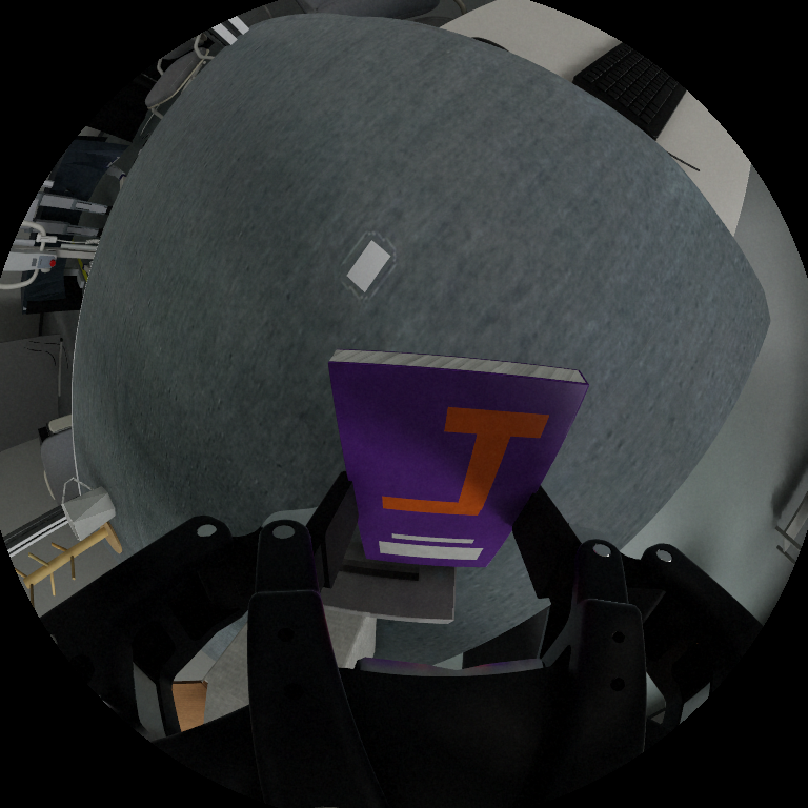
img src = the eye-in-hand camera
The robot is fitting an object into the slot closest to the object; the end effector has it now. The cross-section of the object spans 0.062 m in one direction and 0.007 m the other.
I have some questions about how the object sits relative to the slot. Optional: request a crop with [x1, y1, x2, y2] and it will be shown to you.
[270, 360, 620, 710]
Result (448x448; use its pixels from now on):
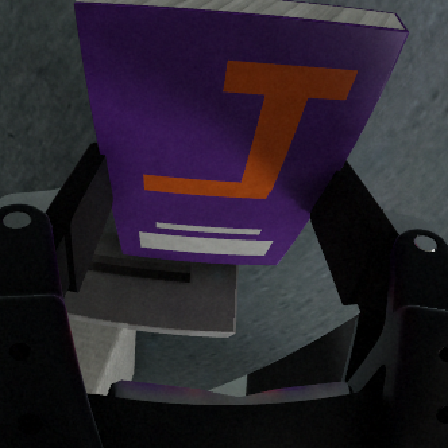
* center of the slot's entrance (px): (115, 265)
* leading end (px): (201, 254)
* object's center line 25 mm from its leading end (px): (207, 229)
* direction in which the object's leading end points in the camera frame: [-0.02, 0.79, 0.62]
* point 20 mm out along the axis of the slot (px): (106, 252)
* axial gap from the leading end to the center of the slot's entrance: 8 mm
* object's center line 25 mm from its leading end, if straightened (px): (204, 235)
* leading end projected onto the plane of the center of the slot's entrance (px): (200, 259)
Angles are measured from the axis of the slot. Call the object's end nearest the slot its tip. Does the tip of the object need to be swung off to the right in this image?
Yes.
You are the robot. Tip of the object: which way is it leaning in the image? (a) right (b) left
b
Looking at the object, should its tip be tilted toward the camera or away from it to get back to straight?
away
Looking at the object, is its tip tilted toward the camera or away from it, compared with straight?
toward
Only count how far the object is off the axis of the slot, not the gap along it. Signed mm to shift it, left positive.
35 mm
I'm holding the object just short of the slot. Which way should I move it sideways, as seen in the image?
Left.
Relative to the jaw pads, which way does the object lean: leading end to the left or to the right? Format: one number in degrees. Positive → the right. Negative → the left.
1
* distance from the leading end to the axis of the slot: 35 mm
